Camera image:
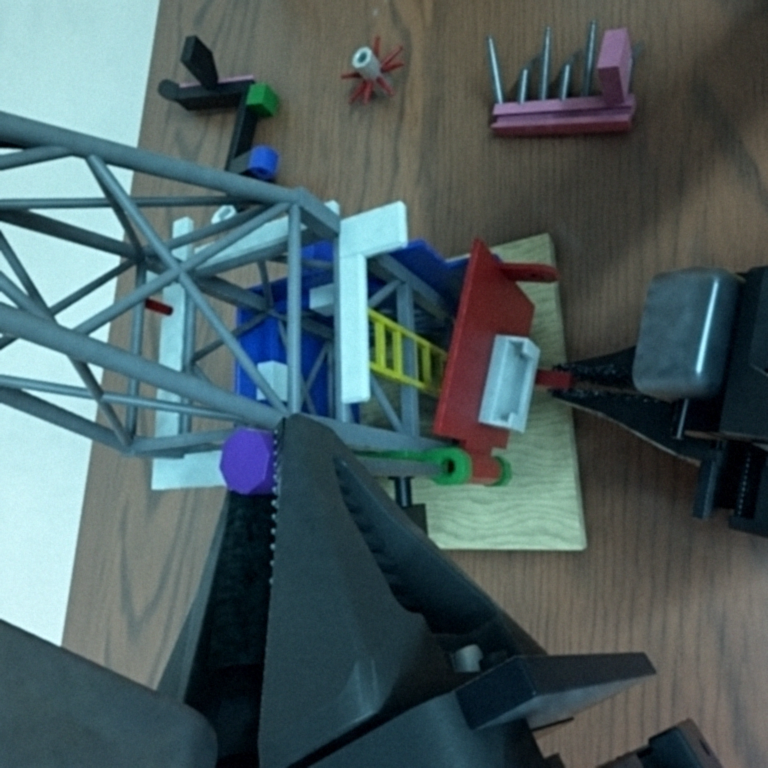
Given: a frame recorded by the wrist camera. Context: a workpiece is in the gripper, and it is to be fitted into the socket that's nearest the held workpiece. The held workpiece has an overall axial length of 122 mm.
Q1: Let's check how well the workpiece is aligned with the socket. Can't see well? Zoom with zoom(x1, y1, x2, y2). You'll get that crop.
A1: zoom(370, 410, 470, 510)
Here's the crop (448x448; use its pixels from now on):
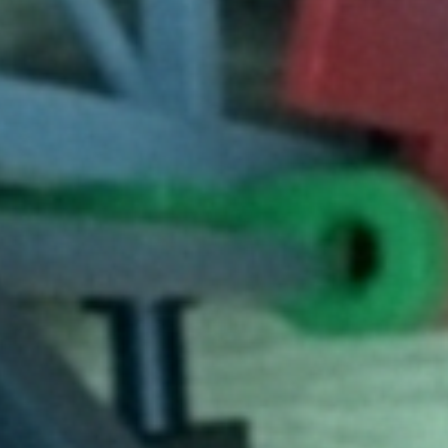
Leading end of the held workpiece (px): [313, 268]
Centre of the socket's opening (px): [340, 253]
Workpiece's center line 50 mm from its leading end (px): [68, 256]
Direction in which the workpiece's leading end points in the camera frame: [0.48, 0.15, 0.87]
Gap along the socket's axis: 2.0 mm
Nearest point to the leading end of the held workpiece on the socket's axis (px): [332, 252]
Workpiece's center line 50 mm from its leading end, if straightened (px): [62, 244]
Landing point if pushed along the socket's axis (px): [321, 269]
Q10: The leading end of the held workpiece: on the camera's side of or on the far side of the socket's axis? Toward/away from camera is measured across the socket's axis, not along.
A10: Far side
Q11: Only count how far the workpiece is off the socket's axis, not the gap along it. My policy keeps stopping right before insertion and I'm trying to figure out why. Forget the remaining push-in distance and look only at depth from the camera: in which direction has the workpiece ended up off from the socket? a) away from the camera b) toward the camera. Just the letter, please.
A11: a
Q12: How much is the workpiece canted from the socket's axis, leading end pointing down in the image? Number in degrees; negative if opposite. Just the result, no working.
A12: -1.0
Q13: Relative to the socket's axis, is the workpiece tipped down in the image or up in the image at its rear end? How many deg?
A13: Down, 1.0°
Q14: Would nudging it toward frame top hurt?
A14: No
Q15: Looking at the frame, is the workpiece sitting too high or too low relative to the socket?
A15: Too low
